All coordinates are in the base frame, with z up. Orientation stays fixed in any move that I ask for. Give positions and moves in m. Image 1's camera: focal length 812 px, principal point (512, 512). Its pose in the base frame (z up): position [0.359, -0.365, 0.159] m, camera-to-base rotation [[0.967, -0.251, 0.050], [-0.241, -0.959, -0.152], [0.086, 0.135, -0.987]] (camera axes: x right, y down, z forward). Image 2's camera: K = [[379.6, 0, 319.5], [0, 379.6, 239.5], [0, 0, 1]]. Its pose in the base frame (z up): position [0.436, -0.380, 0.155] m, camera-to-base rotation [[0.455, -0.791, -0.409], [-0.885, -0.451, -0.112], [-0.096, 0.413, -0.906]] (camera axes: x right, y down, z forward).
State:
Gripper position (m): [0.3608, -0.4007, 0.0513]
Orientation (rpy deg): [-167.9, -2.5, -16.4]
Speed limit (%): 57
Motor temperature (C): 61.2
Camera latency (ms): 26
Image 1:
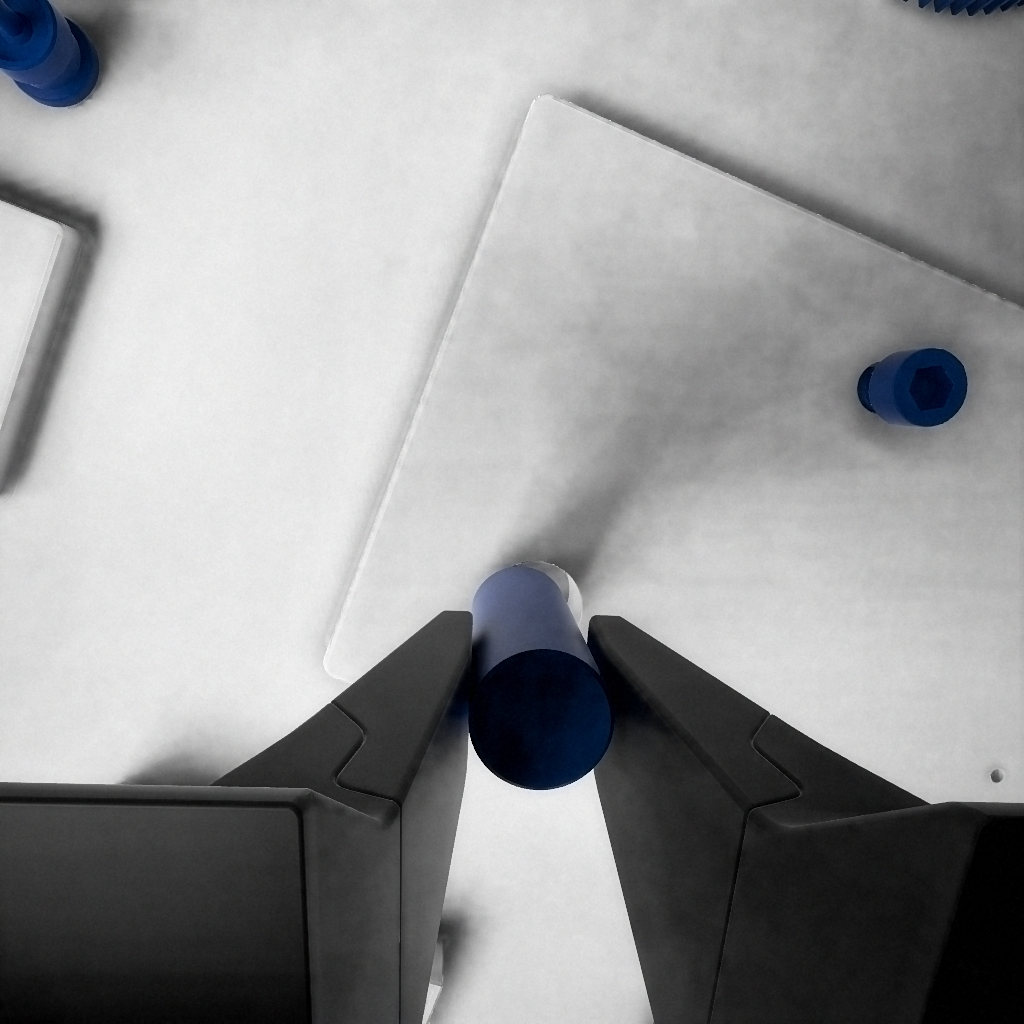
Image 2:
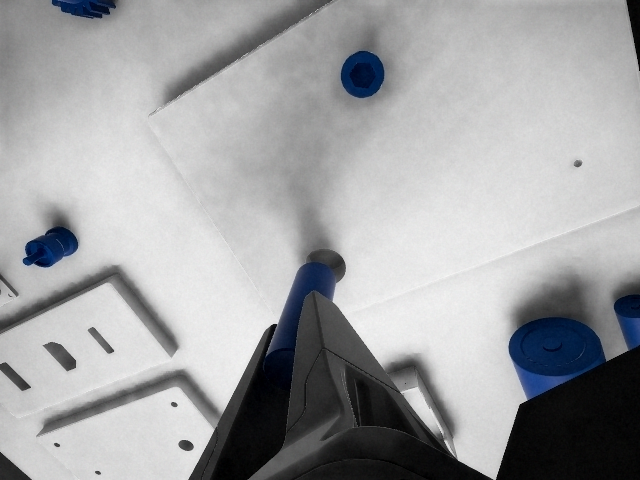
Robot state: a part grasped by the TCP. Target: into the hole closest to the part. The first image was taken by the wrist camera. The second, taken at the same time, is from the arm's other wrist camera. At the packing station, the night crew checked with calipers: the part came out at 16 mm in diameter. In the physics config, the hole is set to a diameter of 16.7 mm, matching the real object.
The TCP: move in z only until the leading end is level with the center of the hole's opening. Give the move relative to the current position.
[0.0000, 0.0000, -0.0064]
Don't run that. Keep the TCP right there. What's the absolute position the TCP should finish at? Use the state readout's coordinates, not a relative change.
[0.3608, -0.4007, 0.0513]
